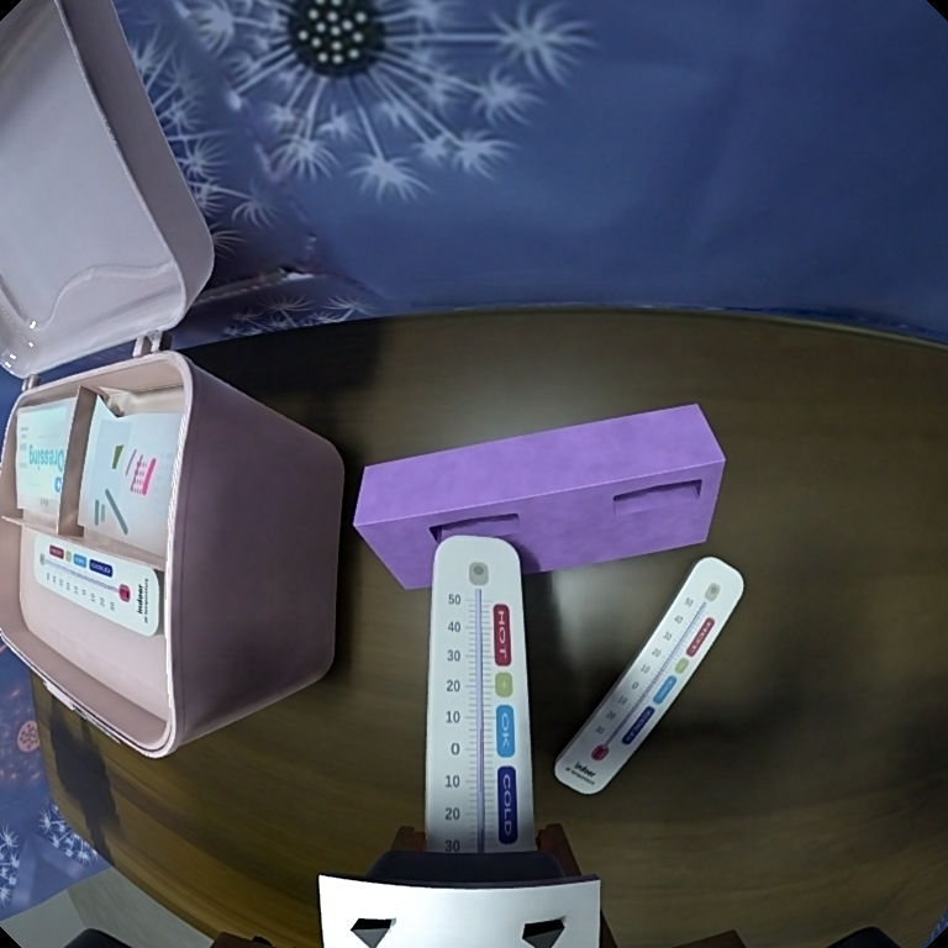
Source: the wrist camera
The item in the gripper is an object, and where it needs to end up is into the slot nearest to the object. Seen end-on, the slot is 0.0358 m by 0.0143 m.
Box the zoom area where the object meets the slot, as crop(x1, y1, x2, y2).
crop(260, 410, 670, 820)
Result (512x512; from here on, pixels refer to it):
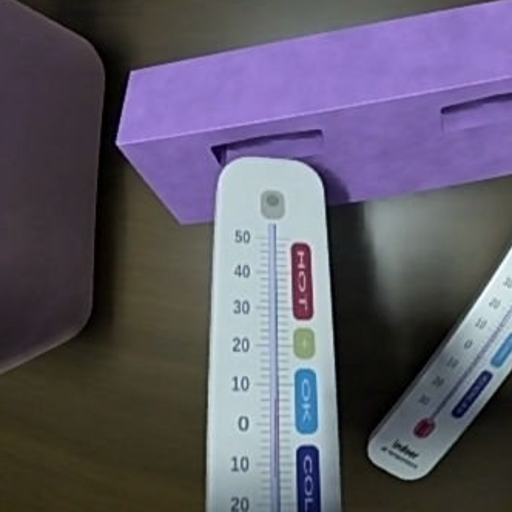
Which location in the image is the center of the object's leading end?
(269, 164)
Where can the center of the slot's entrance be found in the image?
(268, 148)
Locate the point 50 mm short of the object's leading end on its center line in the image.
(271, 326)
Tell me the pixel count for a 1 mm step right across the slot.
3.2
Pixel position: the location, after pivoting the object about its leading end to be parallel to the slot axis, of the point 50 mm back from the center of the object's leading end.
(270, 324)
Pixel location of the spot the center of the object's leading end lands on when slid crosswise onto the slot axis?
(269, 170)
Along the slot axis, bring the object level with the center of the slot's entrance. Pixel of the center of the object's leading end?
(269, 142)
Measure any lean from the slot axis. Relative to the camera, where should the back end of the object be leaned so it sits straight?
Toward the camera
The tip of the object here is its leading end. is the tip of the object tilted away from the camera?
no
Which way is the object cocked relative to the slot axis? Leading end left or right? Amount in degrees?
Left, 0.3 degrees
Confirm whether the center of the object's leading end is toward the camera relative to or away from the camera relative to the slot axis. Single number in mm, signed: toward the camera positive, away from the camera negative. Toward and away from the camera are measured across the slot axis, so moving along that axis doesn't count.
+4
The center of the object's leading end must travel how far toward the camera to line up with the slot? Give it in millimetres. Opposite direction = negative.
-4
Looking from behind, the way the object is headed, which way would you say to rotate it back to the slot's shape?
Counterclockwise.
